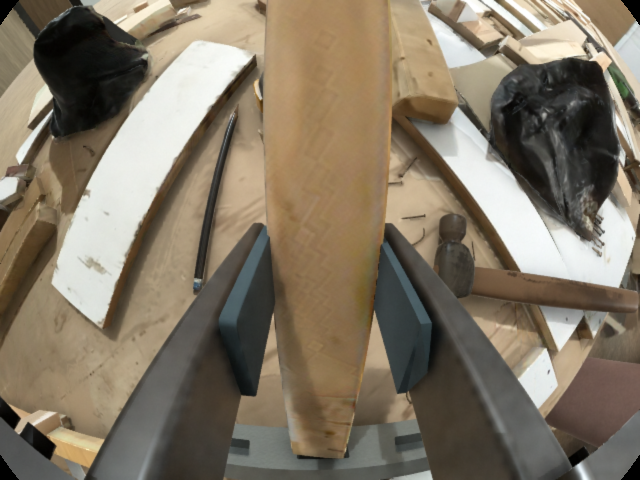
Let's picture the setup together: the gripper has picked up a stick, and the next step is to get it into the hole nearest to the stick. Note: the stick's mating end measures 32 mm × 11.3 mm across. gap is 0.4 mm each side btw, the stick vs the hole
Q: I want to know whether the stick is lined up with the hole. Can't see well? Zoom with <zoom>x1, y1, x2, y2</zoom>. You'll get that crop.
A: <zoom>260, 360, 380, 480</zoom>
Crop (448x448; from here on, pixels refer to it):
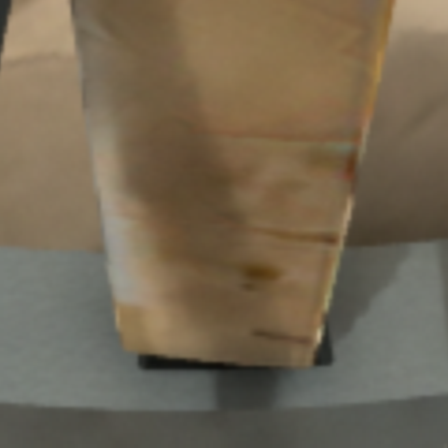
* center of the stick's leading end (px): [220, 334]
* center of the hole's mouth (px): [235, 339]
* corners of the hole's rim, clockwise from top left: [138, 309], [327, 305], [333, 365], [137, 369]
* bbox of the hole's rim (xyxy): [137, 305, 333, 369]
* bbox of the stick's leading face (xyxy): [122, 298, 313, 369]
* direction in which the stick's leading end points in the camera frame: [-0.01, 0.92, 0.40]
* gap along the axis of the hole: 0.0014 m
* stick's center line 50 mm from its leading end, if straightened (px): [225, 209]
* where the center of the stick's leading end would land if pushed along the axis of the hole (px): [220, 337]
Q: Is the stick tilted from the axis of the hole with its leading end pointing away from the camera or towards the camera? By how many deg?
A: towards, 1 degree
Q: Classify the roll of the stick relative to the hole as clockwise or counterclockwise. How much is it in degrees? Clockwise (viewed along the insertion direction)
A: clockwise, 8 degrees
